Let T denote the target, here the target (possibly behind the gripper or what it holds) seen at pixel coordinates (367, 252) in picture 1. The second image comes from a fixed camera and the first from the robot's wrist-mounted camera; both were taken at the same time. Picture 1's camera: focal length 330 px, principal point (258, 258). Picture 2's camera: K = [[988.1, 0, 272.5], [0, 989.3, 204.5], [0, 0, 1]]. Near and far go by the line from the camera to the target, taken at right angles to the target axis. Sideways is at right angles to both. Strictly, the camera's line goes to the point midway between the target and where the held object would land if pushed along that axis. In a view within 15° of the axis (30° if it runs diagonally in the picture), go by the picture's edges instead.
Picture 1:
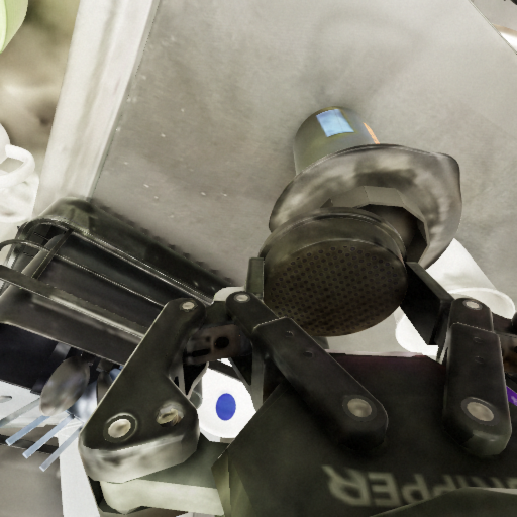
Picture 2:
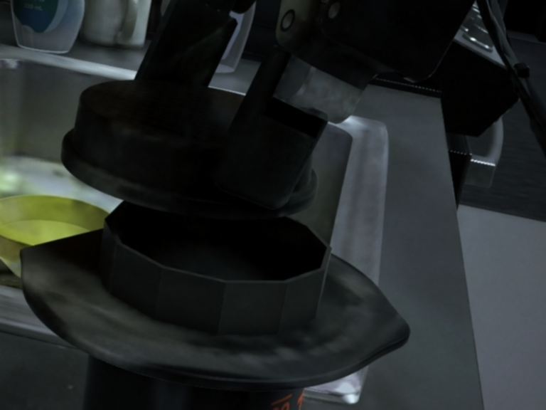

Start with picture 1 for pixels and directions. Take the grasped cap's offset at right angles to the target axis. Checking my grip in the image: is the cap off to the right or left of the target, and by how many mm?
Left, 21 mm
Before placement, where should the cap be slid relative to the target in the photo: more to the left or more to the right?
It should be slid more to the right.
